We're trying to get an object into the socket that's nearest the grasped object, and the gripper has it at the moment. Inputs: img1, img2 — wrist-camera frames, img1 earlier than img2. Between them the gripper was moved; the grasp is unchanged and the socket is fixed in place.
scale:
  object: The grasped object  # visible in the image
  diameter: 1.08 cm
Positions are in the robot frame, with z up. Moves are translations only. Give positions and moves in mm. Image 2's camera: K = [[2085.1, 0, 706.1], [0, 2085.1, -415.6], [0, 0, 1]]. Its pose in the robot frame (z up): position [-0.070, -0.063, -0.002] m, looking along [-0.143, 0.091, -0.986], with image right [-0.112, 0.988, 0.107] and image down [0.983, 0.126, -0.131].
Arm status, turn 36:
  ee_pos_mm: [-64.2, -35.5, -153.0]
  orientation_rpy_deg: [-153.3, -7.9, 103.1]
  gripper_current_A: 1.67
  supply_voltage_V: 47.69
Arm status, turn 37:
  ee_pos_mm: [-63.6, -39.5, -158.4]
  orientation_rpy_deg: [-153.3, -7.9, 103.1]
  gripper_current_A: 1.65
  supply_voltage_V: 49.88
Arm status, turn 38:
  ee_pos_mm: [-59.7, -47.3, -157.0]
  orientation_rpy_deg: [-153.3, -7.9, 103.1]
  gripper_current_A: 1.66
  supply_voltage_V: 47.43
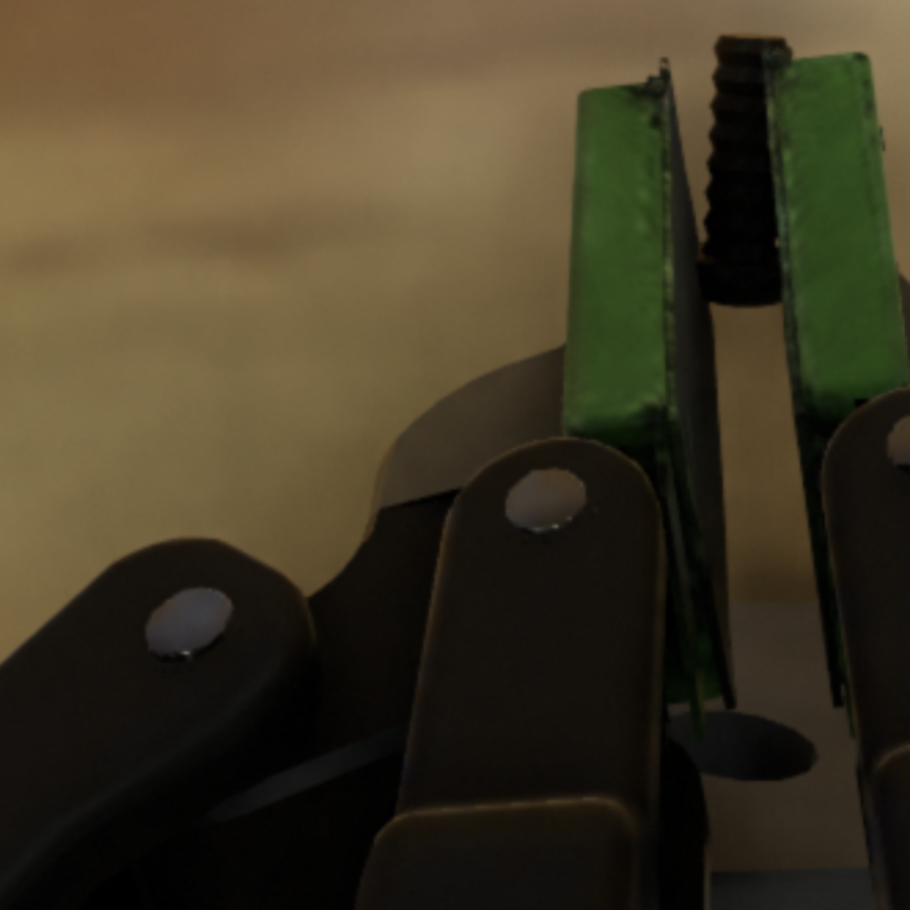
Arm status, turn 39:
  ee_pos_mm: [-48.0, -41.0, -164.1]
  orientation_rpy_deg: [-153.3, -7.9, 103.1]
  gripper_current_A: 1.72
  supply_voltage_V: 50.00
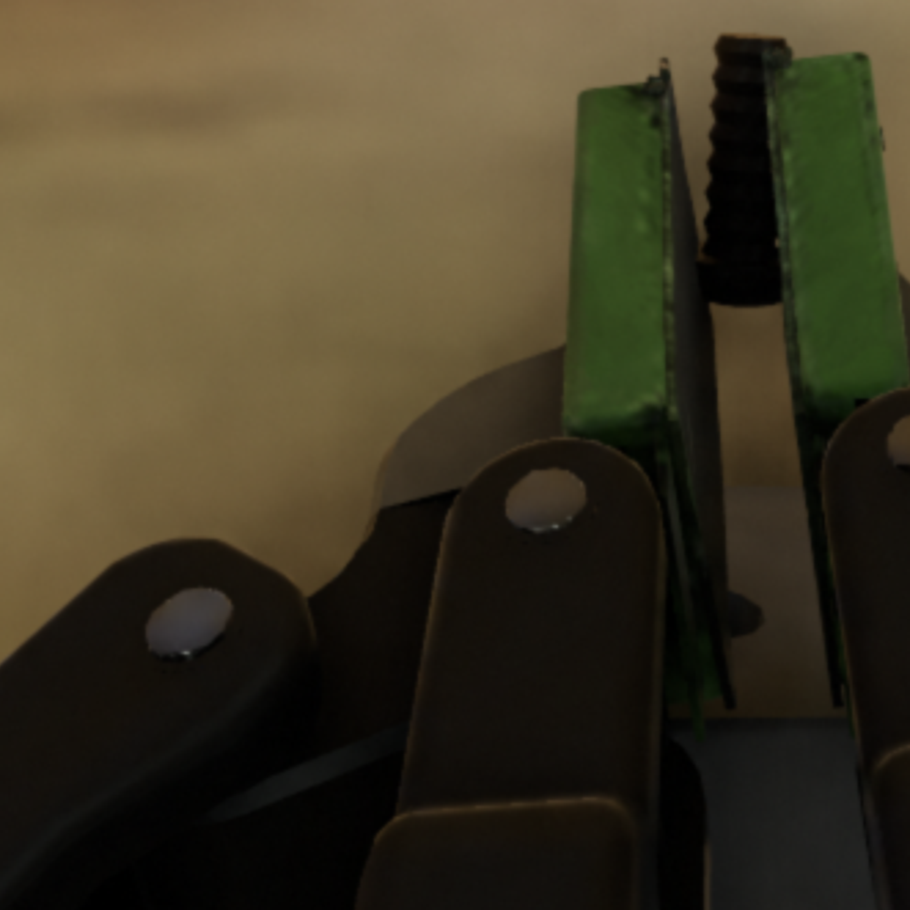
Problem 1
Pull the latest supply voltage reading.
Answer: 50.00 V

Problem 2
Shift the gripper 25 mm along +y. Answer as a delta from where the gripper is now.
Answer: [0.0, 25.0, 0.0]

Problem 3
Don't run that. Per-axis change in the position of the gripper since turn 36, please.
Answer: [16.2, -5.5, -11.1]

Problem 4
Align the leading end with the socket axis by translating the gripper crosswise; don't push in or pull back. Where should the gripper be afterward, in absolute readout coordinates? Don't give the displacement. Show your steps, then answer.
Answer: Now at [-48.0, -41.0, -164.1]
Move by [0.0, -1.9, -0.2]
x: -48.0 + 0.0 = -48.0
y: -41.0 - 1.9 = -42.9
z: -164.1 - 0.2 = -164.3
Final answer: [-48.0, -42.9, -164.3]
